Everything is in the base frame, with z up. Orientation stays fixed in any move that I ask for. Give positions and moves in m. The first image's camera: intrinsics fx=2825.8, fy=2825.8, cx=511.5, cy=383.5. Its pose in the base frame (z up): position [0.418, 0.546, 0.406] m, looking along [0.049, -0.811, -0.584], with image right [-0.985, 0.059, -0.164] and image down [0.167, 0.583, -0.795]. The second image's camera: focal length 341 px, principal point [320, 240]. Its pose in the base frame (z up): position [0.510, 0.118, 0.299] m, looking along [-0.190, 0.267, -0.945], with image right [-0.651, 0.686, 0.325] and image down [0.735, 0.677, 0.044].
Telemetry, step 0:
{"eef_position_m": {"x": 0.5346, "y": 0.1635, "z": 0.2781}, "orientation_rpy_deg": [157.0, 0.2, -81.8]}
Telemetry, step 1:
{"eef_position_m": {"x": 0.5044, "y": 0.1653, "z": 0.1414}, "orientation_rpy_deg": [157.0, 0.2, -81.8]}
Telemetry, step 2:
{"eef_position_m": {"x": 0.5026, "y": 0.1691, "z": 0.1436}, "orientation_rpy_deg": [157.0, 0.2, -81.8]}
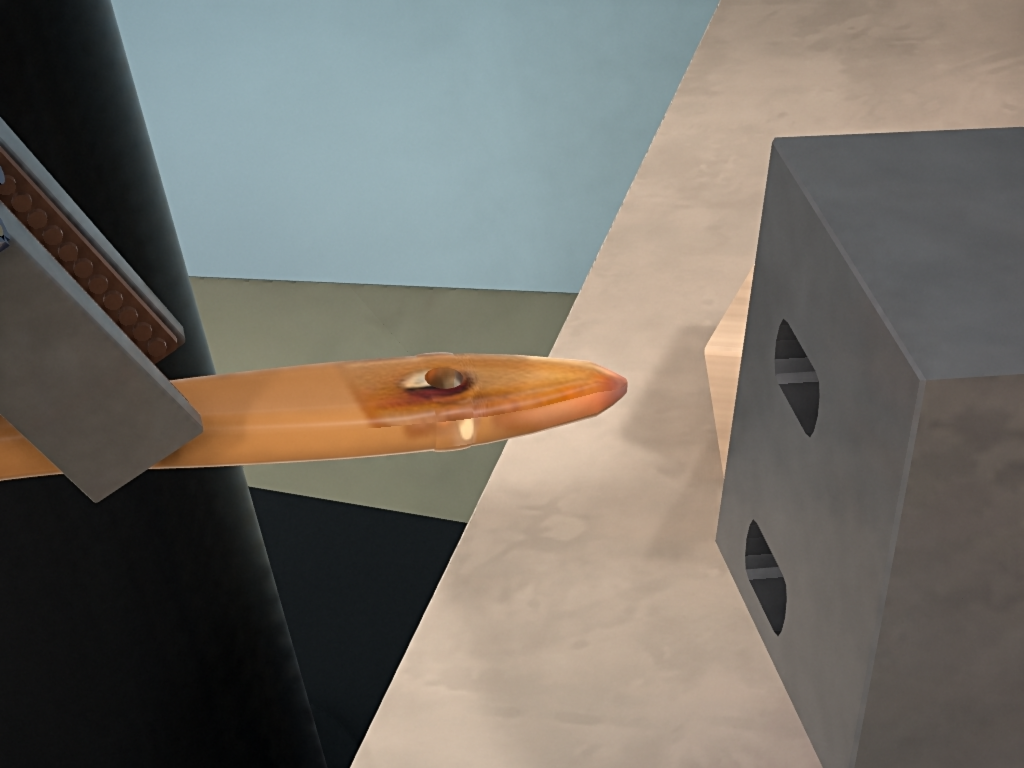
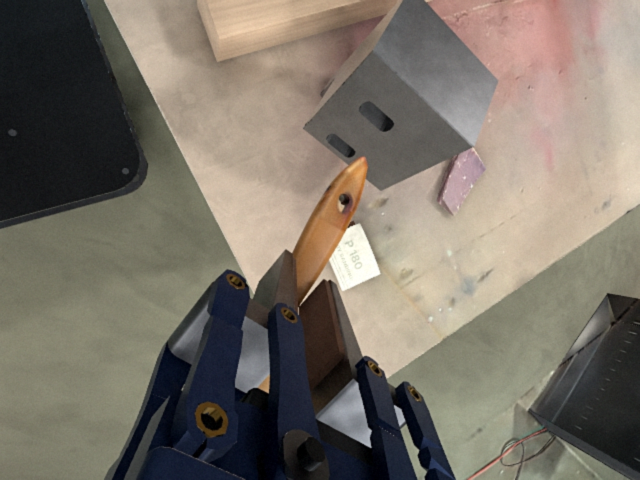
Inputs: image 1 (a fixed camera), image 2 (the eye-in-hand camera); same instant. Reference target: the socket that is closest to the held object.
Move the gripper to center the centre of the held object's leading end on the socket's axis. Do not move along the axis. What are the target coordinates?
{"x": 0.5040, "y": 0.1654, "z": 0.1405}
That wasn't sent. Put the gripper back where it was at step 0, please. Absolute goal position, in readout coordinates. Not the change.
{"x": 0.5346, "y": 0.1635, "z": 0.2781}
